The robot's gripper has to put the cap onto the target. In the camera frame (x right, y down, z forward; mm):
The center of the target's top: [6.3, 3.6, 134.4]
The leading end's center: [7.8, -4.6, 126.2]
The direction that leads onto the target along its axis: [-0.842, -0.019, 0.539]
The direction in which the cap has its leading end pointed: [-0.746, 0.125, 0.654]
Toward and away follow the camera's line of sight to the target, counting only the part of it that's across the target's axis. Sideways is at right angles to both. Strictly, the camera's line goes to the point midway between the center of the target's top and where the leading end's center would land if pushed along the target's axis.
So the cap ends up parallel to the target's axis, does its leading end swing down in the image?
no

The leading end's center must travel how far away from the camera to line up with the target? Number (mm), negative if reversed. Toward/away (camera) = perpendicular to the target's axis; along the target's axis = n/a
6.1

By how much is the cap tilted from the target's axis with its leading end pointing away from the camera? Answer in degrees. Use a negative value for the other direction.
9

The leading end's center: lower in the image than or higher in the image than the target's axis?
higher
